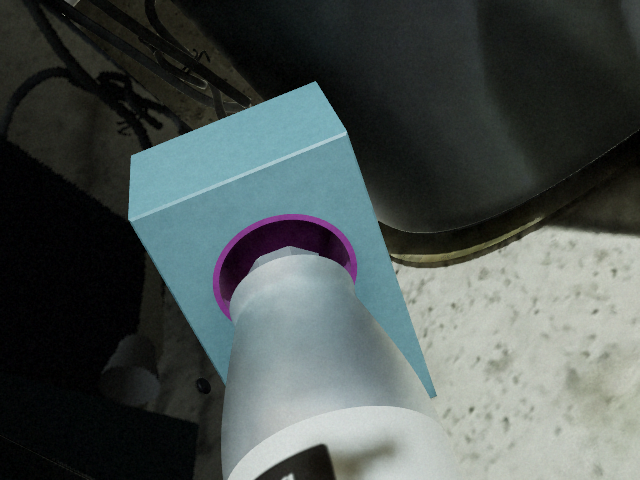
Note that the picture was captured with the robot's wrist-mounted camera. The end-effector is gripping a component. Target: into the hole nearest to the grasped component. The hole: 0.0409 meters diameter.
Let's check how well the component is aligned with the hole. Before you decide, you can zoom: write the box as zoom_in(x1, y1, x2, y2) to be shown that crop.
zoom_in(80, 100, 460, 480)
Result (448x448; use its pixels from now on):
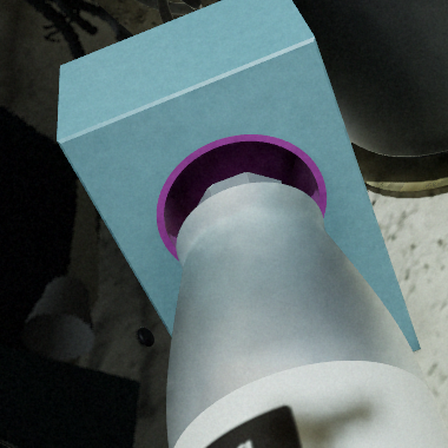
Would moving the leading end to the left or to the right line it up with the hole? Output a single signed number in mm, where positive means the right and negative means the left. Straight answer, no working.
+0.1
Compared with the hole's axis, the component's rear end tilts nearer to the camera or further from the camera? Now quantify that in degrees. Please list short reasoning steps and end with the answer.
If it were straight, the component would be seen about 35° from end-on
It's seen about 45° from end-on
Its rear end leans 45 - 35 = 10° further from the camera, so its leading end points nearer to the camera
Answer: 10° further
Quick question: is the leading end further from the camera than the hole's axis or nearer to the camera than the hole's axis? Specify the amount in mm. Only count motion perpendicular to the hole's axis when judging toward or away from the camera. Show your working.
Leading end at [242, 209], hole at [243, 210]
Gap along the axis ≈ 5.7 mm
Pushed straight in, it lands at [239, 197]
Its miss has a component of 13.4 px nearer to the camera
Scale that way ≈ 3.18 px/mm
Offset = 13.4 / 3.18 = 4.2 mm
Answer: 4.2 mm nearer
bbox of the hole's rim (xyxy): [164, 141, 319, 273]
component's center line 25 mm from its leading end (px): [262, 284]
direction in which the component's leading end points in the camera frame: [-0.22, -0.64, 0.74]
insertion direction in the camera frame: [-0.20, -0.51, 0.84]
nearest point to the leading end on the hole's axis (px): [246, 222]
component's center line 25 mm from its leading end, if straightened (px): [260, 271]
